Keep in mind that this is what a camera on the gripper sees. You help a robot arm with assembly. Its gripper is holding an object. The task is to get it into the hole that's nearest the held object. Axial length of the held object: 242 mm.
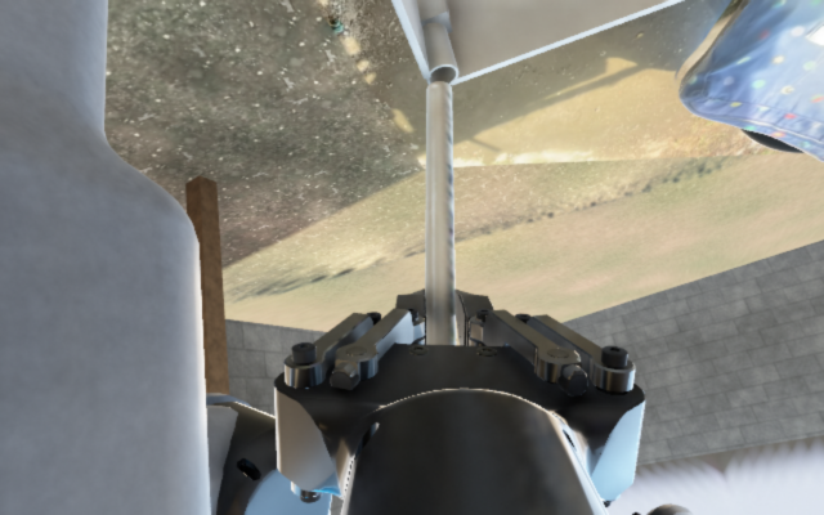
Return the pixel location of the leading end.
(439, 89)
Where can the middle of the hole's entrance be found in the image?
(442, 76)
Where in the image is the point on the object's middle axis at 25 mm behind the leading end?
(439, 127)
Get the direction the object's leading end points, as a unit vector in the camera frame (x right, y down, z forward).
[0.02, -0.93, 0.36]
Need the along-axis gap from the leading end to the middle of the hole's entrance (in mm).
3.4 mm
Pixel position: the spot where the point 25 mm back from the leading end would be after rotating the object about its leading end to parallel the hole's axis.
(449, 126)
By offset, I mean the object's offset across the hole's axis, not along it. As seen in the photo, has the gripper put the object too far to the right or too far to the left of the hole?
It has put it too far to the left.
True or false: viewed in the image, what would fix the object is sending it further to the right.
True
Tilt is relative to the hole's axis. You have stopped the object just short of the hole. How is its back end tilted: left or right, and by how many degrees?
Left, 11.9°
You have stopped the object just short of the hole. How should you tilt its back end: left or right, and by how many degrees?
Right, 11.9°
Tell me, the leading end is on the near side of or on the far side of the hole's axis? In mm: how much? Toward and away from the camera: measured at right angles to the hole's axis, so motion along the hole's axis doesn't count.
Far side, 5.2 mm
